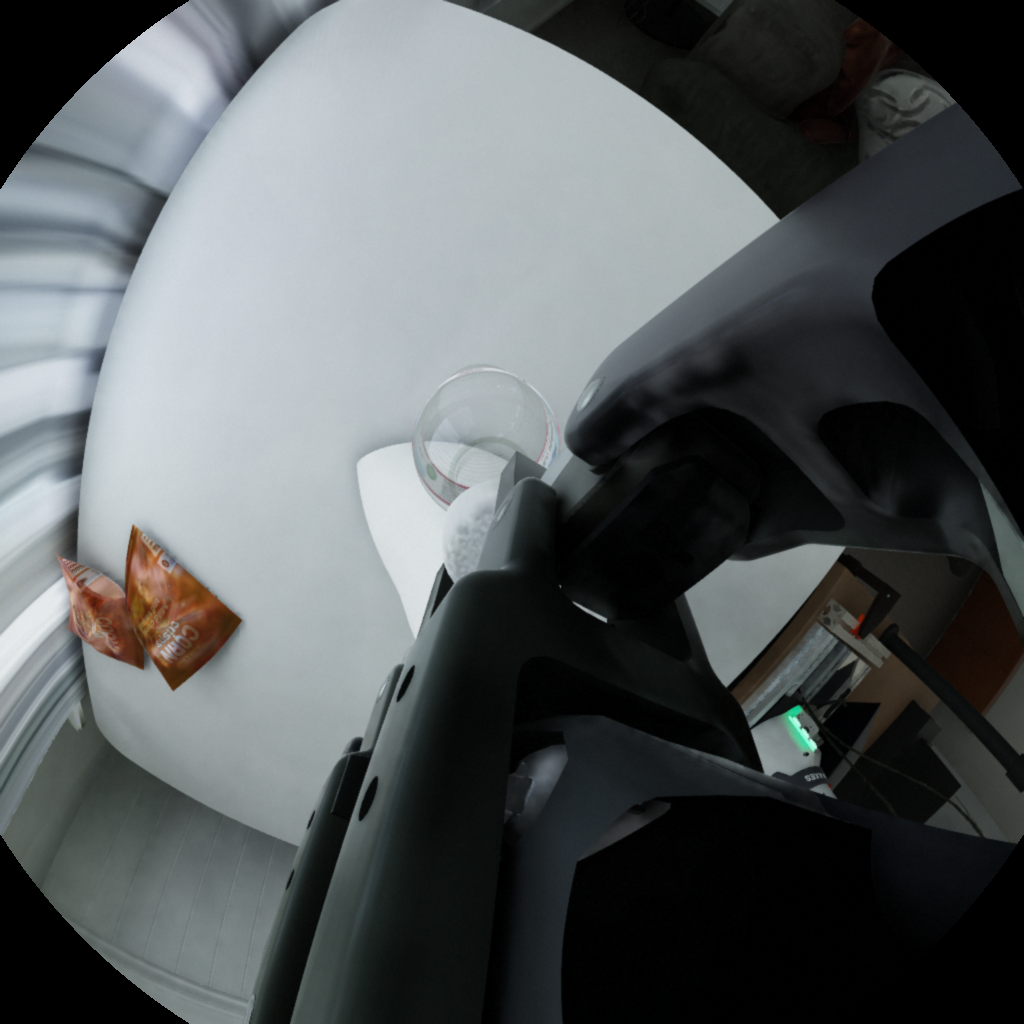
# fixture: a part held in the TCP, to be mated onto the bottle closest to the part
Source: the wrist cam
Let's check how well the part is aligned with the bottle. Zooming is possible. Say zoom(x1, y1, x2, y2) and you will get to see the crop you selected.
zoom(380, 420, 590, 630)
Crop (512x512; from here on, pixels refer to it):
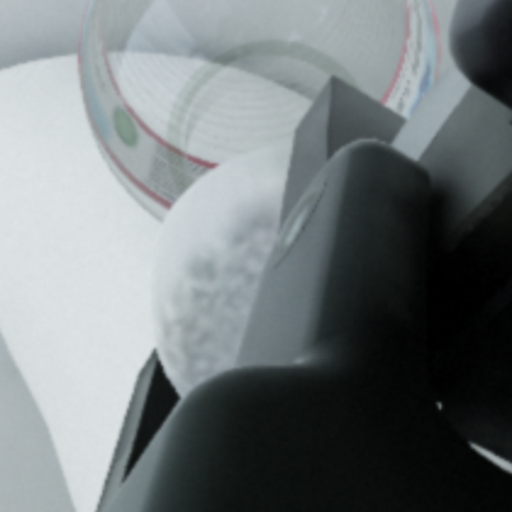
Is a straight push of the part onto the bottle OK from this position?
Not yet. Tilt the part's back end 4 degrees to the left and 7 degrees nearer to the camera, pivoting on its leading end. Shift the part 2.0 mm nearer to the camera. Then guide it straight on.
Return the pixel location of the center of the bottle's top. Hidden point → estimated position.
[274, 169]
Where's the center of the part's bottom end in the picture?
[291, 271]
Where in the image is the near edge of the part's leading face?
[273, 142]
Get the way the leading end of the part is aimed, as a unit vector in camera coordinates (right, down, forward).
[-0.17, -0.47, 0.87]
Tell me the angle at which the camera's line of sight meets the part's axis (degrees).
32
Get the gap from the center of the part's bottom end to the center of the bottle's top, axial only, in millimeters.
25.5
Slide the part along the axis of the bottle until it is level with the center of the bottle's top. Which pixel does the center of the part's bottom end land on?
[278, 184]
